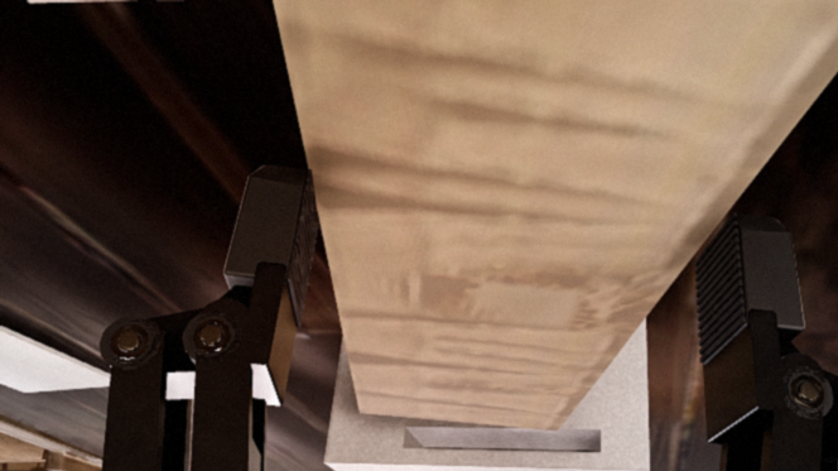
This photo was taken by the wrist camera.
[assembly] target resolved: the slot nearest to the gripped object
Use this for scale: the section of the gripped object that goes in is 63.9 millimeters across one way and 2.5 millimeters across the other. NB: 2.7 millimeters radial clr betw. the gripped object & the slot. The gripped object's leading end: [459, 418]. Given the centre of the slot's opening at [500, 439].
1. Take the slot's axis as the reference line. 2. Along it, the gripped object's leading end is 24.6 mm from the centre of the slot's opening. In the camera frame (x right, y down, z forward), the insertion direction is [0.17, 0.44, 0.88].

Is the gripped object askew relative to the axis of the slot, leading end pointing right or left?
Left
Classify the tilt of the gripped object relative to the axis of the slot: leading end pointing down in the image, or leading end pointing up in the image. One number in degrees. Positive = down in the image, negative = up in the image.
-3
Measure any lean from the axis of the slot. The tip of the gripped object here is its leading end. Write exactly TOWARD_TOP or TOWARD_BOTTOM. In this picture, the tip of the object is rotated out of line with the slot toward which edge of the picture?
TOWARD_TOP
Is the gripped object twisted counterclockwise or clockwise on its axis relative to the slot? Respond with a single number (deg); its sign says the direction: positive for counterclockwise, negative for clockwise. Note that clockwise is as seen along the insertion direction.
-1
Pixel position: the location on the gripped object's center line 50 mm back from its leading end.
[470, 374]
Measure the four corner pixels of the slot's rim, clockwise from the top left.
[405, 426], [601, 429], [601, 452], [402, 448]
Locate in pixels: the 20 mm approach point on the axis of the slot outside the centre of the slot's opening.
[491, 422]
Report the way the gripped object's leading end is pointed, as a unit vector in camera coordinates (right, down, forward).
[-0.09, 0.39, 0.91]
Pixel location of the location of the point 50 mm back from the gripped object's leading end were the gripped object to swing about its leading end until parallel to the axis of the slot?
[423, 365]
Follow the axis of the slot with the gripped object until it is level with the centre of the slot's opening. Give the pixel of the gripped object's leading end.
[473, 438]
